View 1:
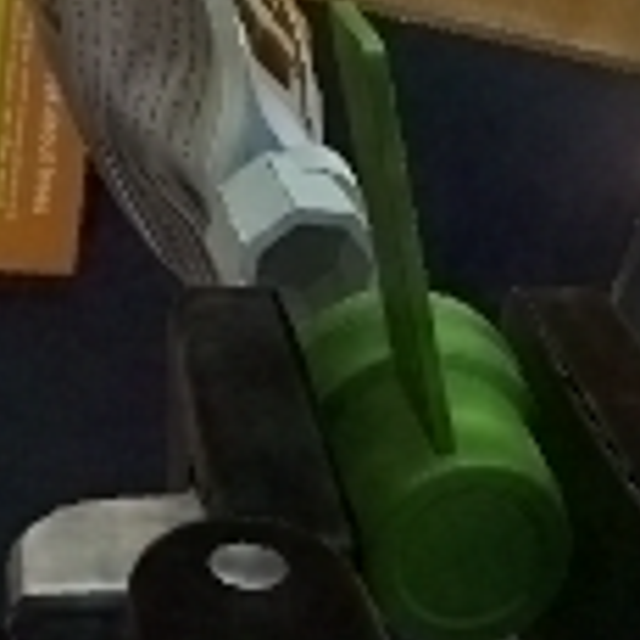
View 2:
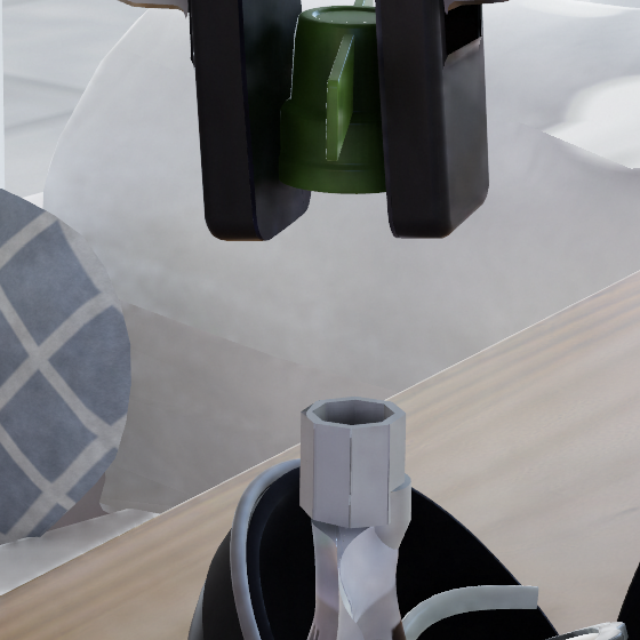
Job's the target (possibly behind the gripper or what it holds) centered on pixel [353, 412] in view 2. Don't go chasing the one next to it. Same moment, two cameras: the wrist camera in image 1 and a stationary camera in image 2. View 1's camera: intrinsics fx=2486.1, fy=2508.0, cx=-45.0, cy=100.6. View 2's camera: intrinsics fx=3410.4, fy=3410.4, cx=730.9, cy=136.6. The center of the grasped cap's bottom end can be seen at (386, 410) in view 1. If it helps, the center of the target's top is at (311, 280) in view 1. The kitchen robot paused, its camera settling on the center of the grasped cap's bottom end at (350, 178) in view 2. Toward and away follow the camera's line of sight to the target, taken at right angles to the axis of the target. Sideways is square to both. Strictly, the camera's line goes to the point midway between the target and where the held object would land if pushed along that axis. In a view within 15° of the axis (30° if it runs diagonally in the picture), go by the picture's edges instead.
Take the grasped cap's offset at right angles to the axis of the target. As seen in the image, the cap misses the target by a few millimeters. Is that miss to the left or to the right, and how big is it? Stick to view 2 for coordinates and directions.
To the left, 0.7 mm
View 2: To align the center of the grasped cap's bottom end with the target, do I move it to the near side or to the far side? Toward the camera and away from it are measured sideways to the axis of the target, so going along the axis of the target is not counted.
near side
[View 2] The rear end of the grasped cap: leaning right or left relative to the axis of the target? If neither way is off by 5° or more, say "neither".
neither
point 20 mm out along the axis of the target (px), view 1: (374, 391)
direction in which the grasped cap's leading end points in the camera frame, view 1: [-0.10, -0.33, 0.94]
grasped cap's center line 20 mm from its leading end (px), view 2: (353, 14)
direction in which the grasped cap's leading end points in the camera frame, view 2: [-0.05, 0.97, 0.24]
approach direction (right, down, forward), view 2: [-0.04, 0.97, 0.23]
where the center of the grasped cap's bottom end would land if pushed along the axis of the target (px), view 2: (347, 404)
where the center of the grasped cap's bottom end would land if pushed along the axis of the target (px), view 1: (294, 249)
